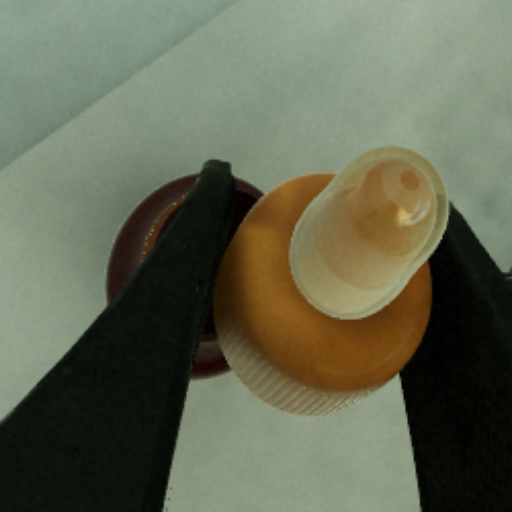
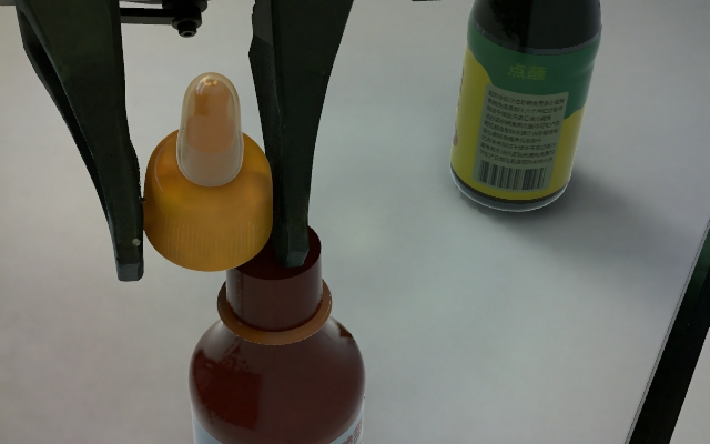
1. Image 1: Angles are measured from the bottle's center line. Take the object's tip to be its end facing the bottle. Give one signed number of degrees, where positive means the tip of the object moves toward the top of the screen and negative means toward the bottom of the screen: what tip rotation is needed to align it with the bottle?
14
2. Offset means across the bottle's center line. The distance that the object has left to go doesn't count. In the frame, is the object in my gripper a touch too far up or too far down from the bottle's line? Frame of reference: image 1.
down
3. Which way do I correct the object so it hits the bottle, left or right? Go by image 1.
left
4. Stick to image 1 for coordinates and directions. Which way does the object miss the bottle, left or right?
right
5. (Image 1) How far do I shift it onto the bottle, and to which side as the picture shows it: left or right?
15.2 mm to the left
